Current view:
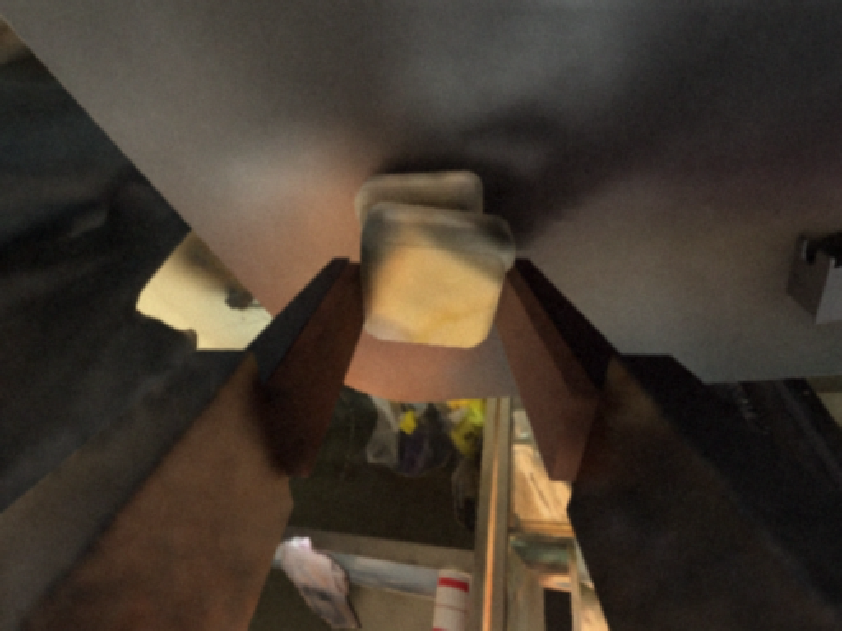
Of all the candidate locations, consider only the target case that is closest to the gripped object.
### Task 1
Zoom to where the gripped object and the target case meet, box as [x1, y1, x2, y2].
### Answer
[240, 100, 540, 400]
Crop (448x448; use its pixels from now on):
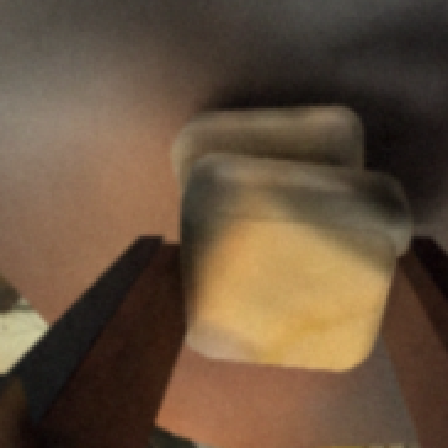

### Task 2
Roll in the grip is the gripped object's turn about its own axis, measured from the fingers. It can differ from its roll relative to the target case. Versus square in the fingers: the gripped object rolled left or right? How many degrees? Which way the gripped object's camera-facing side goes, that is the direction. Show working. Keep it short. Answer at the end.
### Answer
Across its leading end, its midline runs from (188, 241) to (382, 262)
Square in the fingers, that would run from (188, 251) to (385, 252)
So it's rolled about 7° right
Answer: Right, 7 degrees

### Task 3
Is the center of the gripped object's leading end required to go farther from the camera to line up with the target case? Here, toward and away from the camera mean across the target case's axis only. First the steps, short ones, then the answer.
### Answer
Leading end at (286, 251), target case at (265, 228)
Gap along the axis ≈ 7.4 mm
Pushed straight on, it lands at (293, 227)
Its miss has a component of 9.4 px closer to the camera
Scale that way ≈ 4.58 px/mm
Offset = 9.4 / 4.58 = 2.1 mm
Answer: Yes

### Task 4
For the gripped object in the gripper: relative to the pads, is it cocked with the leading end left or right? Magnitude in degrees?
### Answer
0 degrees

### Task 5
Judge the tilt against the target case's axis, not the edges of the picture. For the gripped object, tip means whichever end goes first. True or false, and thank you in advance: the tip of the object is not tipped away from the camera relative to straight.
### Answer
False

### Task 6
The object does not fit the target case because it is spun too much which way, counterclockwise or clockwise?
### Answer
clockwise

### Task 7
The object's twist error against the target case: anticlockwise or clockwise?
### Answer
The twist error is clockwise.

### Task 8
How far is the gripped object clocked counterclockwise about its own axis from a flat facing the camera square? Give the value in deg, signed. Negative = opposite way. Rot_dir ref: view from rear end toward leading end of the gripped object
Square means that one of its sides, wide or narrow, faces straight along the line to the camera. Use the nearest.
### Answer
-7

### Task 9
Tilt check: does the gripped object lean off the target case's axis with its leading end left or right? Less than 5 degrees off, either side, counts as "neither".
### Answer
Left

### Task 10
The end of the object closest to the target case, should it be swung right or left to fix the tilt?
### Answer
It should be swung right.
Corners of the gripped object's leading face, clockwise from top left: (188, 145), (411, 172), (360, 331), (187, 314)
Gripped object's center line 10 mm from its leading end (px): (286, 288)
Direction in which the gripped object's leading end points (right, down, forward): [0.02, -0.68, 0.73]
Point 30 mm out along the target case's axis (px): (223, 344)
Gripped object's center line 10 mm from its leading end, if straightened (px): (275, 289)
